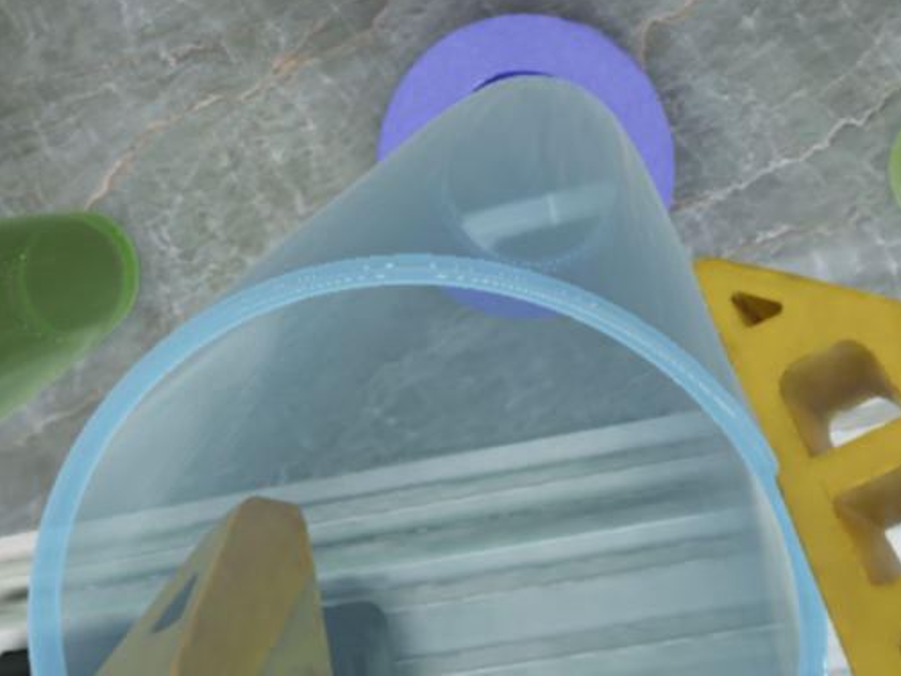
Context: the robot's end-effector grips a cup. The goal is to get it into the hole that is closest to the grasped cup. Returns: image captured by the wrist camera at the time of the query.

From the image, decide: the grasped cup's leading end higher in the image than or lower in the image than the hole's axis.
higher

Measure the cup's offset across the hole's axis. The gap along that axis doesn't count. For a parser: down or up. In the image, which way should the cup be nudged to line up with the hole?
down

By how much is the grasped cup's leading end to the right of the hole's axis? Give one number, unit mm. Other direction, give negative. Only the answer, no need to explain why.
10.1

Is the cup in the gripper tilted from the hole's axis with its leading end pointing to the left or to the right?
left

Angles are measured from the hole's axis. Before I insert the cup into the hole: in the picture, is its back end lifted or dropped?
Dropped
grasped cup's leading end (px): (533, 173)
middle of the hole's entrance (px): (522, 164)
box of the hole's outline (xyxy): [431, 71, 615, 259]
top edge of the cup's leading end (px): (532, 73)
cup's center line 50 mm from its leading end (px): (516, 246)
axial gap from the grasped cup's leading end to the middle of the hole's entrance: 38.3 mm
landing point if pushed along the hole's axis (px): (548, 150)
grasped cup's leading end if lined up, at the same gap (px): (501, 190)
